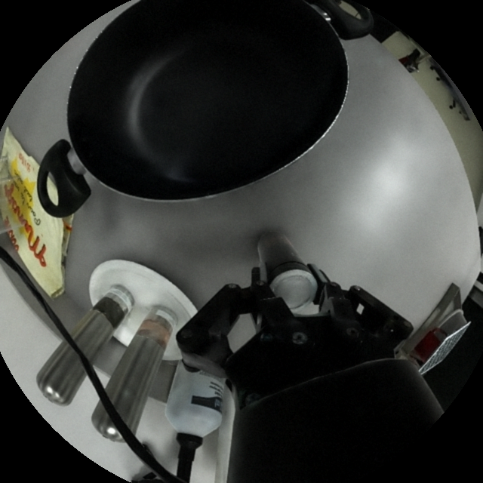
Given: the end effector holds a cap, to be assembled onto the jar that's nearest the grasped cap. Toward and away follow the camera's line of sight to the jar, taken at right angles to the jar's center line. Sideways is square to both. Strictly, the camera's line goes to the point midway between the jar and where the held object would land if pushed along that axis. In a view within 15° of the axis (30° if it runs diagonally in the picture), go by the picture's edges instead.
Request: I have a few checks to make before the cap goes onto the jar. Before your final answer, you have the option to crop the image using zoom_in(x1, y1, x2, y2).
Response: zoom_in(240, 240, 340, 340)
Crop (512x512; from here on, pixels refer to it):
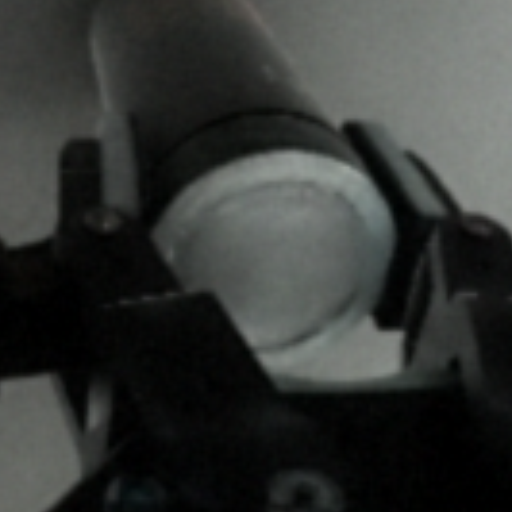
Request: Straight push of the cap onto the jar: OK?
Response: Yes. It's lined up and straight, so guide it straight on.
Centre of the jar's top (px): (252, 218)
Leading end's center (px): (253, 227)
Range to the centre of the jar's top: 15.7 cm
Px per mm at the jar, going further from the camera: 4.9
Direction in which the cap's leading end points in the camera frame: [0.03, -0.32, 0.95]
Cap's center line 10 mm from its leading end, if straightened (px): (268, 261)
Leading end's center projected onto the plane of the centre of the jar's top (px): (249, 217)
